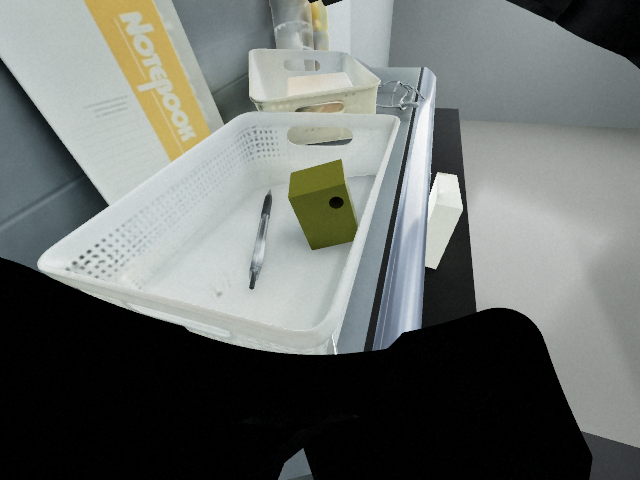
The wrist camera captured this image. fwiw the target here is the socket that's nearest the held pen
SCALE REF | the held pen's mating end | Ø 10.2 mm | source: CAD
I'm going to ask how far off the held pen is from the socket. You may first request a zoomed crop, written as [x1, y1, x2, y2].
[190, 140, 480, 430]
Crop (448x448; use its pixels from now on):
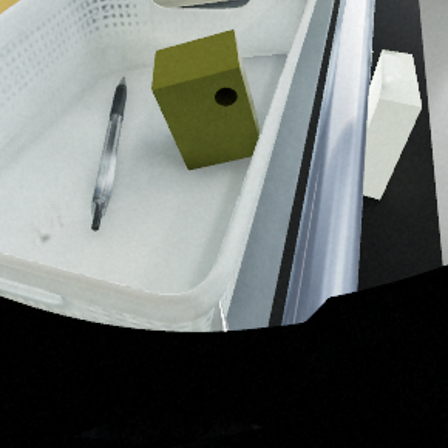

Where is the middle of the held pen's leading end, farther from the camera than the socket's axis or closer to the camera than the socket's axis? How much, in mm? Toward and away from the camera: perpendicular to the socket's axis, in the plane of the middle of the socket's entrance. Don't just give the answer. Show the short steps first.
Leading end at (218, 302), socket at (226, 96)
Gap along the axis ≈ 116.0 mm
Pushed straight in, it lands at (207, 87)
Its miss has a component of 11.0 px closer to the camera
Scale that way ≈ 1.62 px/mm
Offset = 11.0 / 1.62 = 6.8 mm
Answer: 6.8 mm closer
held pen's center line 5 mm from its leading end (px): (218, 318)
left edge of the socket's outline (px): (214, 97)
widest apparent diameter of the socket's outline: 23 px
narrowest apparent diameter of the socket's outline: 19 px
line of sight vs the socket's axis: 36°
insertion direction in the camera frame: [-0.02, -0.69, 0.73]
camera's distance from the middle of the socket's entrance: 22.7 cm
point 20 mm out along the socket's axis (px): (228, 121)
